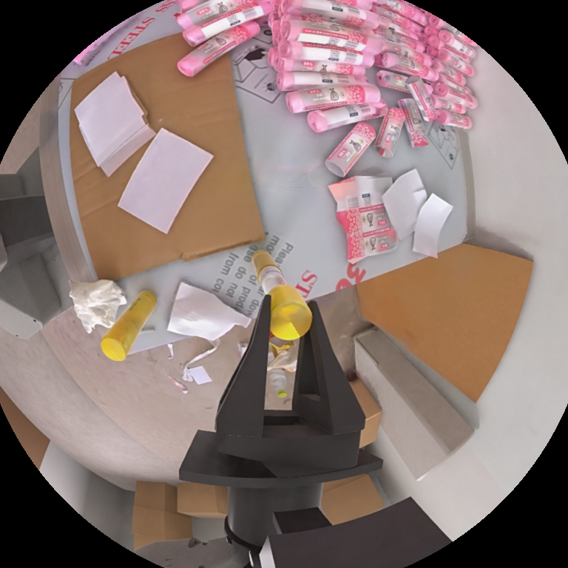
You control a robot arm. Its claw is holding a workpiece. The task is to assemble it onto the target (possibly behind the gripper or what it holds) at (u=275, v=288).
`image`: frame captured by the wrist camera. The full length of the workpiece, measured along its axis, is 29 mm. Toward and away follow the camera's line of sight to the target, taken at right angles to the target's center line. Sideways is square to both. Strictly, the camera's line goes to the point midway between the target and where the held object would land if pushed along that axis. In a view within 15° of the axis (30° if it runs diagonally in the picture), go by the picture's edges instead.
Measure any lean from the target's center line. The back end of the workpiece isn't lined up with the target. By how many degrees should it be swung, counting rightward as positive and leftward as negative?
+3°
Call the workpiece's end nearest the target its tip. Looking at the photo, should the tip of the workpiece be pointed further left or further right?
It should be pointed further left.
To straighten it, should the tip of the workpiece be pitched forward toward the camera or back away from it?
The tip should be pitched forward toward the camera.
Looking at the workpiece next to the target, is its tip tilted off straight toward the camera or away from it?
Its tip is tilted off away from the camera.
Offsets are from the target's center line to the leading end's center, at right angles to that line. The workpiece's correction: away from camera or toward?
Away from the camera.
